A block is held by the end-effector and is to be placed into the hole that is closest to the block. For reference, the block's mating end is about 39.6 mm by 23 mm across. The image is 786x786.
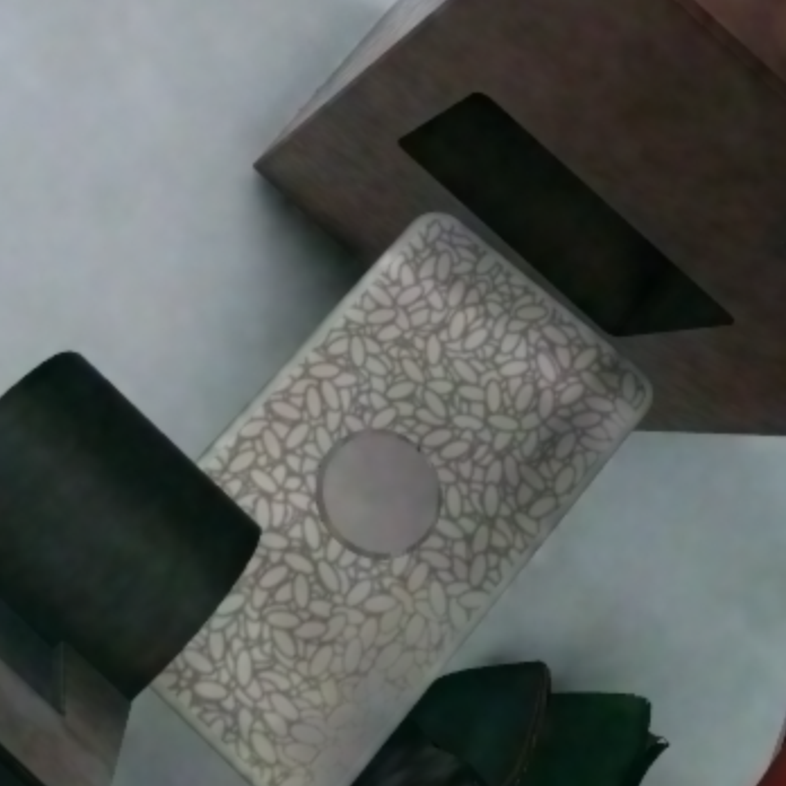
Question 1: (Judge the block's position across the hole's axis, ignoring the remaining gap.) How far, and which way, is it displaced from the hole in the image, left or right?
3.3 mm right
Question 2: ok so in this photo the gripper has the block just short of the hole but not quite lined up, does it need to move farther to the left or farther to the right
farther to the left
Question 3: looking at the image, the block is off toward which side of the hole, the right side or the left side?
the right side
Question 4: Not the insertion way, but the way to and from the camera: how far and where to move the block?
9.8 mm closer to the camera
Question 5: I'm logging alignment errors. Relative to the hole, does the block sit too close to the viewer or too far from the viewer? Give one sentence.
It sits too far from the viewer.
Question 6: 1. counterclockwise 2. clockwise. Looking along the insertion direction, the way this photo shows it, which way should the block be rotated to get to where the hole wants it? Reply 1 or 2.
2
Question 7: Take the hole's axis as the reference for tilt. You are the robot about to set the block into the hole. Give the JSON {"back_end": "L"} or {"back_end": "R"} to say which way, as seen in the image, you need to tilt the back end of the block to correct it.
{"back_end": "R"}
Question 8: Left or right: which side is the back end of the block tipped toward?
Left
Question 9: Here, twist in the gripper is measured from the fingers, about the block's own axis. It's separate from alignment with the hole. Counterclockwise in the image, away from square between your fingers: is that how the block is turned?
Yes
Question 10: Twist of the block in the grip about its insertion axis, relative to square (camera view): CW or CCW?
CCW
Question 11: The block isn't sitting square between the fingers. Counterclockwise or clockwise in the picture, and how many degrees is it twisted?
Counterclockwise, 11°
